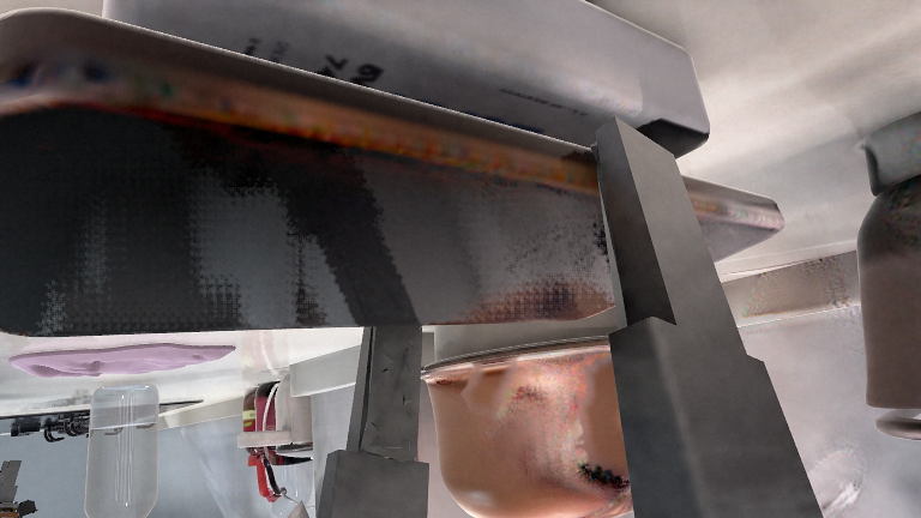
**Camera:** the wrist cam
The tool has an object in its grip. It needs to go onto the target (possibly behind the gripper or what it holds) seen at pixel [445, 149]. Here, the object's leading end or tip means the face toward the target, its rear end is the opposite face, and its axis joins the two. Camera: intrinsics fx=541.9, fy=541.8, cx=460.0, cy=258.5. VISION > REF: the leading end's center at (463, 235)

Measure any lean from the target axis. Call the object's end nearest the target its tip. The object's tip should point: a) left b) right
b
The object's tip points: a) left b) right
a
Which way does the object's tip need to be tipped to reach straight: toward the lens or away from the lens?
Toward the lens, by 5.6°.
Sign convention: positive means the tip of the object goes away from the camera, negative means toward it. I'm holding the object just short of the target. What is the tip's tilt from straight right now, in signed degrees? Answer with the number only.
5.6
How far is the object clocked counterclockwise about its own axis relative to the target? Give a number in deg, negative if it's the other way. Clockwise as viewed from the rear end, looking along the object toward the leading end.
-2.3
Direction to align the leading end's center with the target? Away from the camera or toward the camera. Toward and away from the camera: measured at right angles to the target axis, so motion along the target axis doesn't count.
away
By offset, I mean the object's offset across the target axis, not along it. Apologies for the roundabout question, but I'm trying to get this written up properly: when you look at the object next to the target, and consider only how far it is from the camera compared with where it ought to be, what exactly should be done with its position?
Move it farther from the camera
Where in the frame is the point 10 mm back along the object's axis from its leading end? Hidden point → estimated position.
(472, 276)
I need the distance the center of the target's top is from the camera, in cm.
14.0 cm
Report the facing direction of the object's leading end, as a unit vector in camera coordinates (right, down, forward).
[-0.21, -0.91, 0.35]
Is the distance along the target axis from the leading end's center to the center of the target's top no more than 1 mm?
no
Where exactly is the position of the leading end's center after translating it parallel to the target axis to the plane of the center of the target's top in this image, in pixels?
(450, 134)
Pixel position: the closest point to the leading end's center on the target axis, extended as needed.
(457, 245)
